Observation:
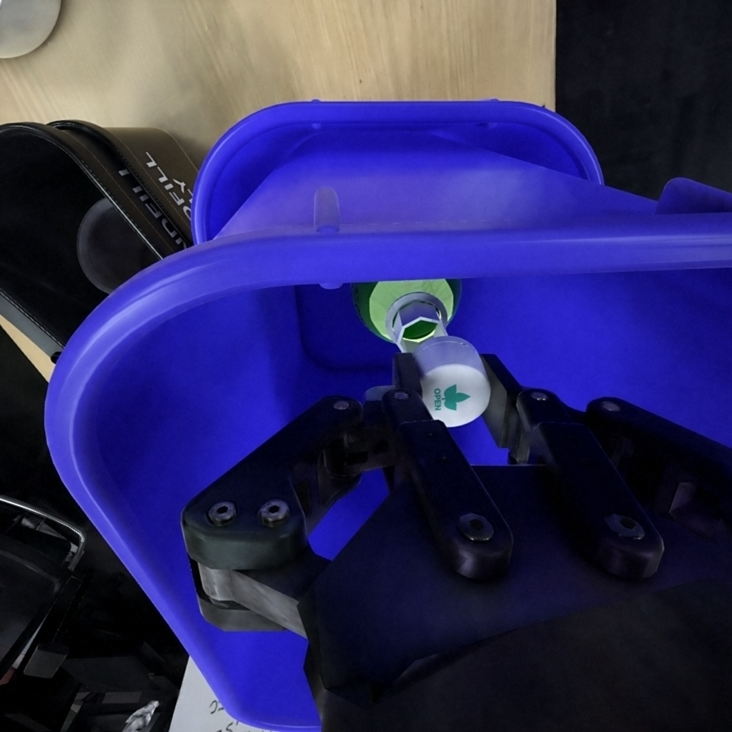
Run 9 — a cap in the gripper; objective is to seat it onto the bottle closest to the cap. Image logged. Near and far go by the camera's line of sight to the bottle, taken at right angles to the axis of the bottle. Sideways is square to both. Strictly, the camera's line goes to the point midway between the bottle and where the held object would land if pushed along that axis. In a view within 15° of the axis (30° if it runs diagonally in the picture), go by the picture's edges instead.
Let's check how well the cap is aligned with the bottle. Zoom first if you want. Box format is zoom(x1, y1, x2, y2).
zoom(370, 260, 530, 420)
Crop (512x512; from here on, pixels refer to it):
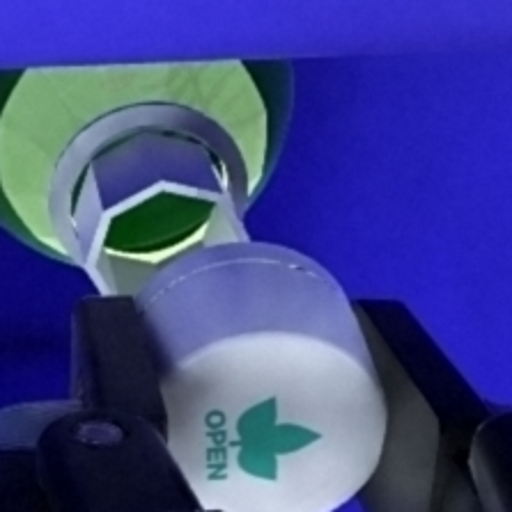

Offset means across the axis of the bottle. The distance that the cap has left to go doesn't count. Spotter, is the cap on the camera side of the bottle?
Yes

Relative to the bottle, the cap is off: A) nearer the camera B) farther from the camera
A

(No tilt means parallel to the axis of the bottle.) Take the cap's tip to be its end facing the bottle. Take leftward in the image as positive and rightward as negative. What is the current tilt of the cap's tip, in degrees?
-3.4°

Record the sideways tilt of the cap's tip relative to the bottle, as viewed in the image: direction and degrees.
Right, 3.4°

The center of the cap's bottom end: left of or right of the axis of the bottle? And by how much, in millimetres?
4.9 mm right
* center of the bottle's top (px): (167,255)
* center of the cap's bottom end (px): (235,341)
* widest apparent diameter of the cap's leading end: 234 px
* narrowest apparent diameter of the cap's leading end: 189 px
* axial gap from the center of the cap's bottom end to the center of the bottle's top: 28.8 mm
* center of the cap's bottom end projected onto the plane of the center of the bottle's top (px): (195,234)
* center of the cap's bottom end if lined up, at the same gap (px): (202,363)
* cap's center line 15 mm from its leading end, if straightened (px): (260,409)
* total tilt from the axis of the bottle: 3.4 degrees
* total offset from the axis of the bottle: 5.2 mm
